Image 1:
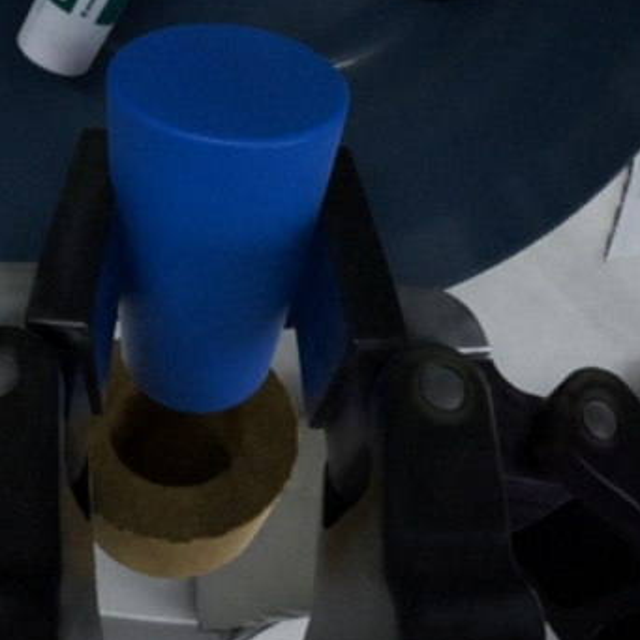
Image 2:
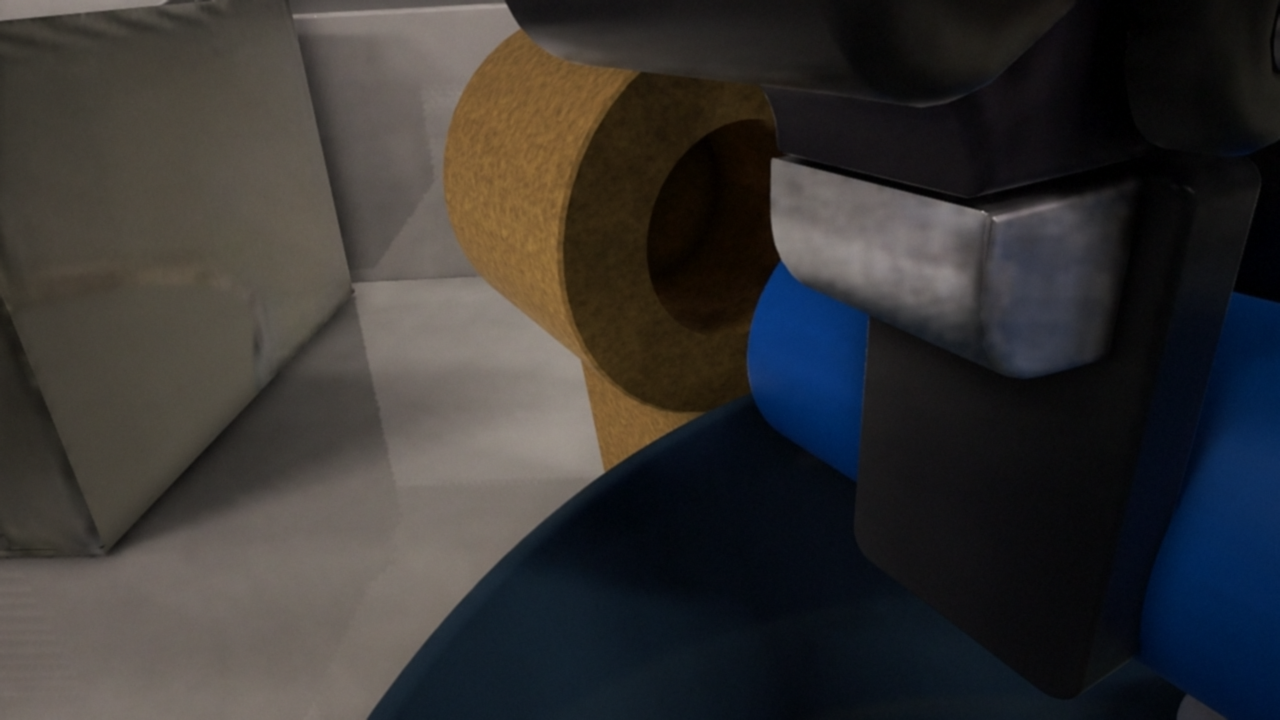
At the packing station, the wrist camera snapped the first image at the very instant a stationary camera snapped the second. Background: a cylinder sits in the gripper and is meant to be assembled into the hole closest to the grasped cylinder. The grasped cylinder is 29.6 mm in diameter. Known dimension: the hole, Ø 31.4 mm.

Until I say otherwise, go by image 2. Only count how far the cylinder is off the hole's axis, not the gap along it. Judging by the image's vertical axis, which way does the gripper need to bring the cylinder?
Up
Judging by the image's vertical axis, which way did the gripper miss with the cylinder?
Down
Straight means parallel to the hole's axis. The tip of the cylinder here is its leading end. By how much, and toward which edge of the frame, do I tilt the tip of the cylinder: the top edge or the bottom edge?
2° toward the top edge
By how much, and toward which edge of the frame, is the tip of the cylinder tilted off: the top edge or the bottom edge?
2° toward the bottom edge
